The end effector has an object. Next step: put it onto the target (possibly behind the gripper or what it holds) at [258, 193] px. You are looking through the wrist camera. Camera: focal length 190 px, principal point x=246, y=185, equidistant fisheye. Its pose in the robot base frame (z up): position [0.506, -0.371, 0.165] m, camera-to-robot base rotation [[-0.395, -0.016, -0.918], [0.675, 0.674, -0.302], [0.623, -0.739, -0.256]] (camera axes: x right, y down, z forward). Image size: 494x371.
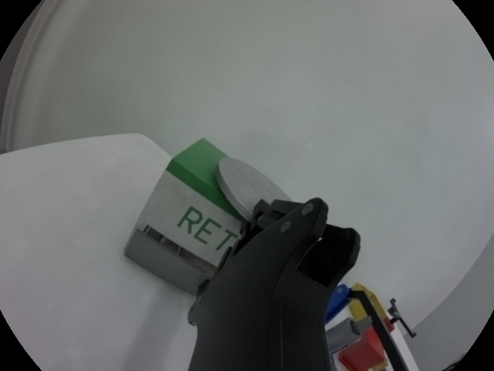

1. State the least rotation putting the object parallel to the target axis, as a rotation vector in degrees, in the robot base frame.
[1, -4, 0]

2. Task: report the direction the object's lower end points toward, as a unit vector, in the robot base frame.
[-0.07, -0.02, -1.00]

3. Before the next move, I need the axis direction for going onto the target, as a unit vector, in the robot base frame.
[0.00, 0.00, -1.00]

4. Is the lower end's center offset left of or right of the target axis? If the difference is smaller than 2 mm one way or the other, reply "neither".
Right

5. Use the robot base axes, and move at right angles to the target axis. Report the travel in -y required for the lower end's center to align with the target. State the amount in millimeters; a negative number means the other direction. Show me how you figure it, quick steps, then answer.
Move right ≈ -8.2 mm, along [-0.22, 0.98, 0.00]
Move away from the camera ≈ 32.6 mm, along [-0.98, -0.22, 0.00]
y: -8.2 × 0.98 + 32.6 × -0.22 = -15.2 mm
So: 15.2

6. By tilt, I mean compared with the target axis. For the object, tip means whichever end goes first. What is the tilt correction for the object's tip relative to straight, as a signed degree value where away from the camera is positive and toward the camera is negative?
-4°

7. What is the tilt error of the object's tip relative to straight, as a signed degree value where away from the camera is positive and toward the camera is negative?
+4°

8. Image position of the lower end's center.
x=264, y=200

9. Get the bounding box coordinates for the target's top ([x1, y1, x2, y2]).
[171, 137, 329, 265]

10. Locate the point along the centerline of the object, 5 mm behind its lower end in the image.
x=267, y=196

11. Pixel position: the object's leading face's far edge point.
x=273, y=188

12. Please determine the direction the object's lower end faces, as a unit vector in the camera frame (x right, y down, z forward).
[-0.61, 0.72, 0.33]

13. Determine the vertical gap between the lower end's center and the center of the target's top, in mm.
6.8

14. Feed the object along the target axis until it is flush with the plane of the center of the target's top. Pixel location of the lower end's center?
x=259, y=205

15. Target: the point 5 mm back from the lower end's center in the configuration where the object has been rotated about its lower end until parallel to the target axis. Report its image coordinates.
x=267, y=196
